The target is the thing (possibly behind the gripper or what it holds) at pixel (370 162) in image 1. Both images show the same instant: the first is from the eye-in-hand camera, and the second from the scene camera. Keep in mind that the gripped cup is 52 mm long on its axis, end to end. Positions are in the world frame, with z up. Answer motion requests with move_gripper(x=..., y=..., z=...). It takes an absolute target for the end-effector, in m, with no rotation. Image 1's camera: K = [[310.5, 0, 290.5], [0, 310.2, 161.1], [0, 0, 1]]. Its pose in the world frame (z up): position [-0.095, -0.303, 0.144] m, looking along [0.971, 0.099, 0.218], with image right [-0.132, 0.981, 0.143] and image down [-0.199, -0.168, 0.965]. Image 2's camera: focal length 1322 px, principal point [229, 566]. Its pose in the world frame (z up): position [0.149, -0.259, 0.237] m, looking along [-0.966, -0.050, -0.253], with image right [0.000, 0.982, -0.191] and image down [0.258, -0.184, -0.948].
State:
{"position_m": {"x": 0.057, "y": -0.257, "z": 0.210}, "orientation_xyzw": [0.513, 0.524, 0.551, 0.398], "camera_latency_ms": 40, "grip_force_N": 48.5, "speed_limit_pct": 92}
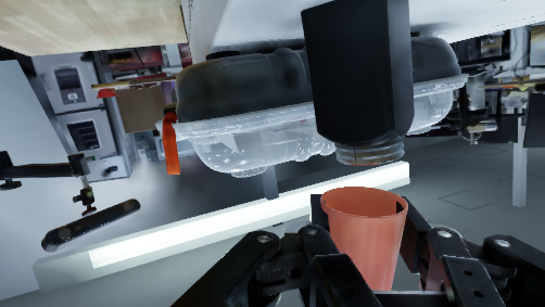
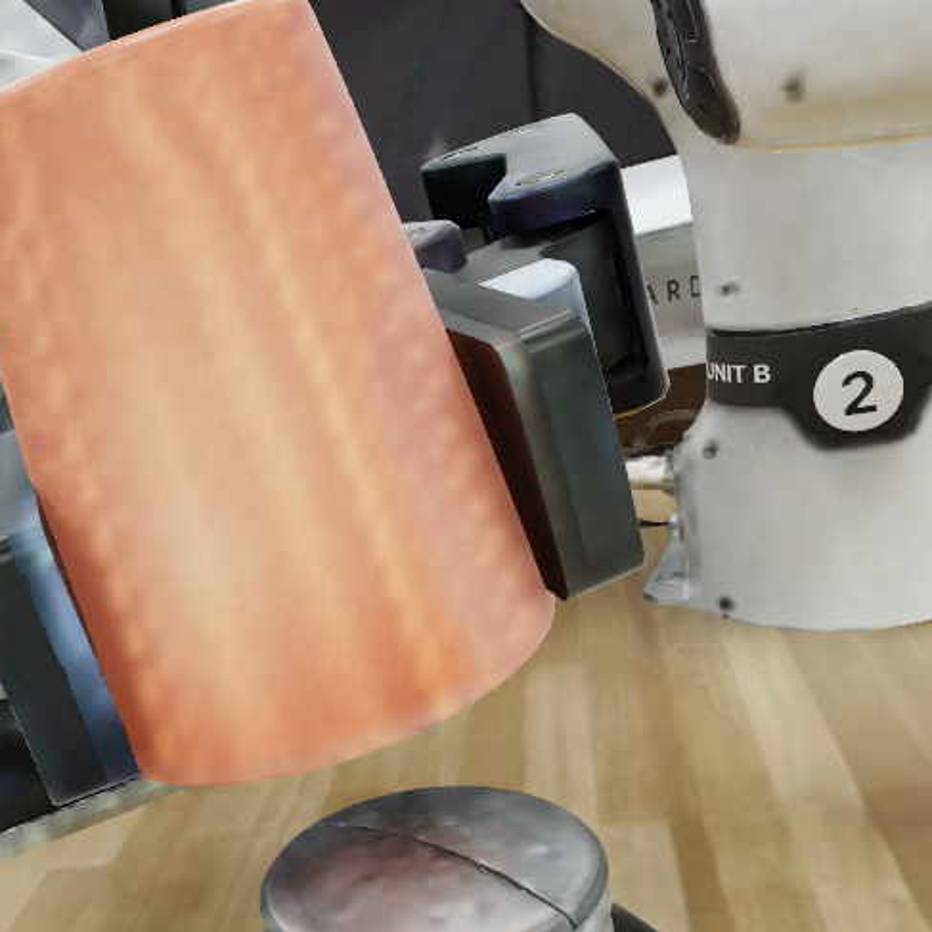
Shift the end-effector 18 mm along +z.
move_gripper(x=0.057, y=-0.257, z=0.228)
